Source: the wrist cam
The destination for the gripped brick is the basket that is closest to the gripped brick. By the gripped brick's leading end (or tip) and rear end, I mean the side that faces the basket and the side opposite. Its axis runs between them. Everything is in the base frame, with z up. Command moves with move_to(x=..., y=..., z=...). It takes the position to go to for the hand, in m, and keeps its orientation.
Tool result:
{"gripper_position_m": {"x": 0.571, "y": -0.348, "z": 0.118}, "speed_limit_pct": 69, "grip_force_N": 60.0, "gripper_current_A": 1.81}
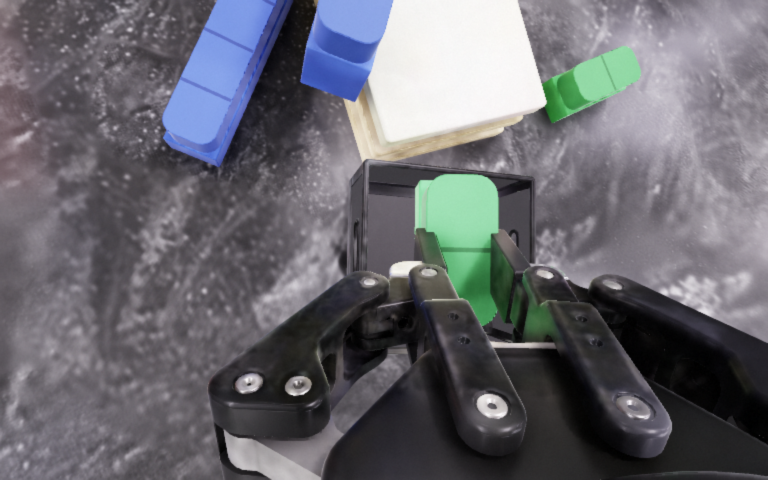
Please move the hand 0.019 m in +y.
move_to(x=0.571, y=-0.329, z=0.118)

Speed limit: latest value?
69%
